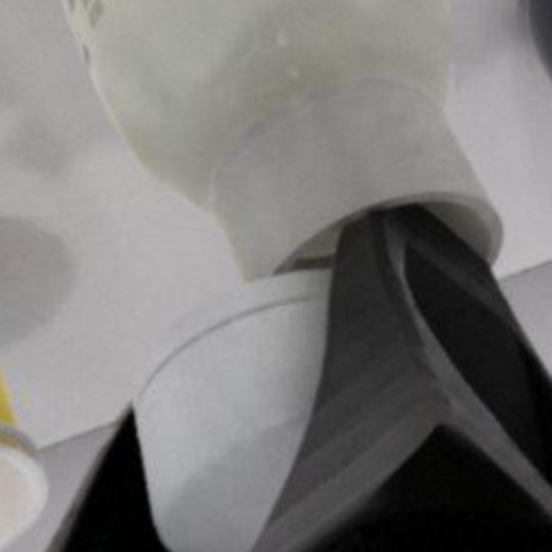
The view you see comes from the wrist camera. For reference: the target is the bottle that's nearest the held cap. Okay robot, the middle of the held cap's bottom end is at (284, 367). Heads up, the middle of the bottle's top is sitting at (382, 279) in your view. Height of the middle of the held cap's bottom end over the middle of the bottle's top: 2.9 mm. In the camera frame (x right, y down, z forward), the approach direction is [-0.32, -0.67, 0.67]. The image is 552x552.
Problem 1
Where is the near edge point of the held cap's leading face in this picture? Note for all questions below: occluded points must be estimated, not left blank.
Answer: (244, 284)
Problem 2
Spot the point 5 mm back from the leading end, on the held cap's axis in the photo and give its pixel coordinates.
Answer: (294, 402)
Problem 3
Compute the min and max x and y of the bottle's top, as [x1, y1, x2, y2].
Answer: [255, 191, 504, 356]
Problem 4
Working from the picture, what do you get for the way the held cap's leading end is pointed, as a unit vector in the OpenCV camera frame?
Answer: [-0.23, -0.64, 0.73]
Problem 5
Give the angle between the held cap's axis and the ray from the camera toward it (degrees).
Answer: 58
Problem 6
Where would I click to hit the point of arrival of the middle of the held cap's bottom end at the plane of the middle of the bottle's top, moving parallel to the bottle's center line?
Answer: (277, 348)
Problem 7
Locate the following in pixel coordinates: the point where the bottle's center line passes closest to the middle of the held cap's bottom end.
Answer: (391, 298)
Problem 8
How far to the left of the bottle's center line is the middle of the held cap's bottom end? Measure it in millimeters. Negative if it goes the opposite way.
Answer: 15.6
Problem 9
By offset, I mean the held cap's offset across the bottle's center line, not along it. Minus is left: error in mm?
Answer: -15.6 mm
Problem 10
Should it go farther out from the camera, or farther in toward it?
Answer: Farther in toward the camera, 5.8 mm.
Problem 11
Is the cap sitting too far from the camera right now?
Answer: Yes
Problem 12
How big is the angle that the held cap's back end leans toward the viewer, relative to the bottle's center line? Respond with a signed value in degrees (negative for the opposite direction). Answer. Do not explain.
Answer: 5
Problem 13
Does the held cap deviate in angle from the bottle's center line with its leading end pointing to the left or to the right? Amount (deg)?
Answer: 4° right
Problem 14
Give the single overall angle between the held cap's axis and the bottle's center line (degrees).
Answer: 6
